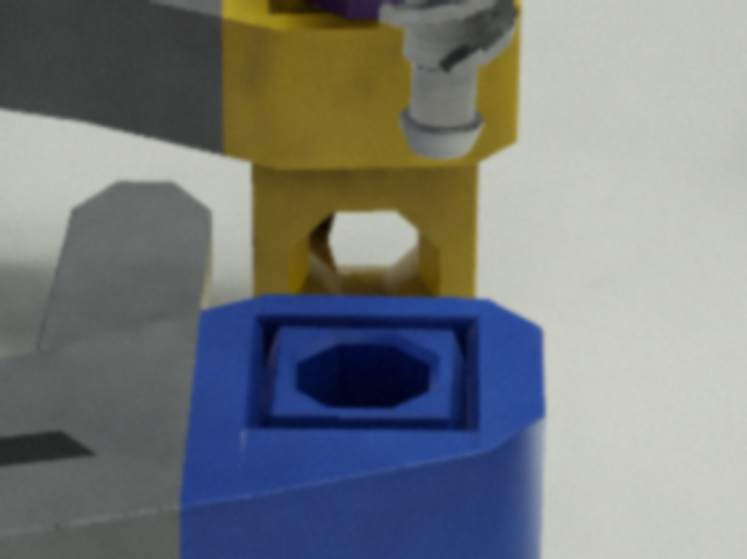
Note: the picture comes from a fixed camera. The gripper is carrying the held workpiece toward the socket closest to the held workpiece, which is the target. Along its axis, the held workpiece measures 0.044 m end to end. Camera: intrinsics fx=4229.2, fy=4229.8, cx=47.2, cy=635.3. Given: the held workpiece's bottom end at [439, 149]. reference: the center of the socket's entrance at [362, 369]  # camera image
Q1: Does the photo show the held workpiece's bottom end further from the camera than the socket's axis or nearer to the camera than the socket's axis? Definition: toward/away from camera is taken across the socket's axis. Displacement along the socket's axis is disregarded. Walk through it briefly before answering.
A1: Bottom at [439, 149], socket at [362, 369]
Gap along the axis ≈ 25.2 mm
Pushed straight in, it lands at [434, 408]
Its miss has a component of 38.5 px nearer to the camera
Scale that way ≈ 5.71 px/mm
Offset = 38.5 / 5.71 = 6.7 mm
=> Nearer
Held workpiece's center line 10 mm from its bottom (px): [446, 37]
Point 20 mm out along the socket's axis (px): [364, 167]
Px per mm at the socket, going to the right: 11.3
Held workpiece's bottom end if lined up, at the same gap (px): [364, 113]
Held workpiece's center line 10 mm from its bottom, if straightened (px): [441, 40]
